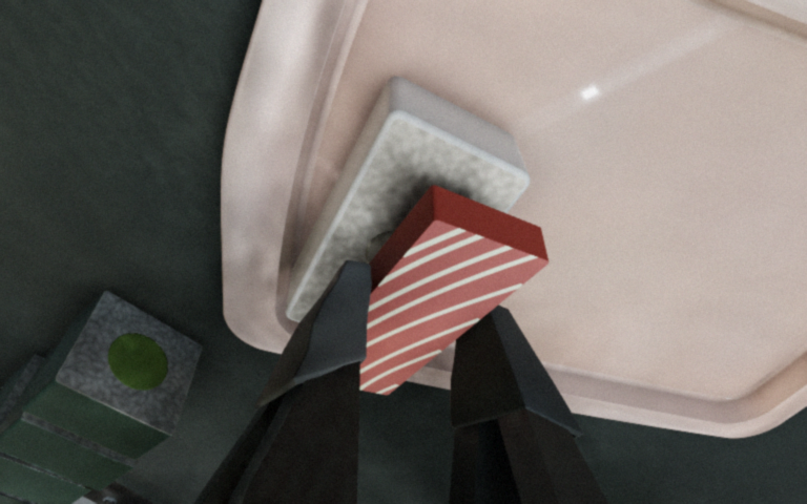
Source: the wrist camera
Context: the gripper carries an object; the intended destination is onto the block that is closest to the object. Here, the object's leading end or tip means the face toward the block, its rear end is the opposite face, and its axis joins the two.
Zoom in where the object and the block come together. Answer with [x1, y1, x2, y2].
[140, 0, 630, 490]
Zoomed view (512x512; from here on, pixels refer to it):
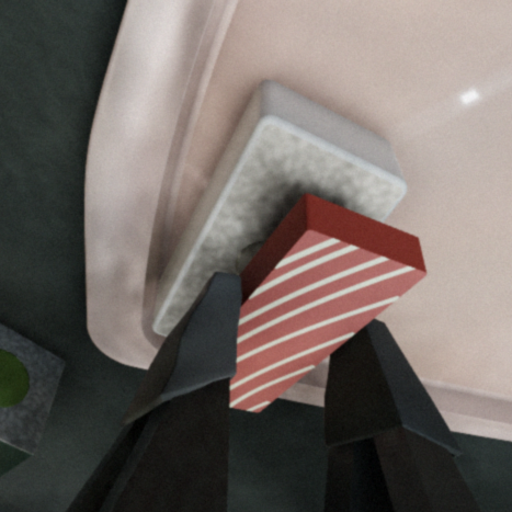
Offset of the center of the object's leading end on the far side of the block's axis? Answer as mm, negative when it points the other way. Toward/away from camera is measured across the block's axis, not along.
3.0
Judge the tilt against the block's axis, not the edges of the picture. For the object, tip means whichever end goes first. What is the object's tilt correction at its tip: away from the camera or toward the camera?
The tip needs 13° away from the camera.
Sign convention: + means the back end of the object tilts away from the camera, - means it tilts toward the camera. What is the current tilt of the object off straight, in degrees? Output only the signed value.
+13
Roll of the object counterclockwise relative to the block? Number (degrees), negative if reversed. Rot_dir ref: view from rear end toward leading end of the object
0
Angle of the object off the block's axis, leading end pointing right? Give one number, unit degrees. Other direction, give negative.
1
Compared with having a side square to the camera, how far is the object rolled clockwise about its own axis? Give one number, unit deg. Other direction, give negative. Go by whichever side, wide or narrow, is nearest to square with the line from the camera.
29
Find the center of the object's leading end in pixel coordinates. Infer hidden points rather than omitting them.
[277, 308]
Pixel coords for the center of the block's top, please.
[266, 267]
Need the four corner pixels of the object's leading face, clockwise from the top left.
[305, 191], [422, 235], [259, 383], [168, 363]
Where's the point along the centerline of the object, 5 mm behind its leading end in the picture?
[277, 326]
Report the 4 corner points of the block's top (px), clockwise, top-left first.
[266, 118], [411, 189], [267, 373], [146, 333]
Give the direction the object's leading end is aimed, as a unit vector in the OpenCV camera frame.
[-0.02, -0.79, 0.61]
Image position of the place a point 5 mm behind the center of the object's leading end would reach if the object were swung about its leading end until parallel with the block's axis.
[277, 323]
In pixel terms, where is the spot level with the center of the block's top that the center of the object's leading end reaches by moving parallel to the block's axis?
[275, 276]
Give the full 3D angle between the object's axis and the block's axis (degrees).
13
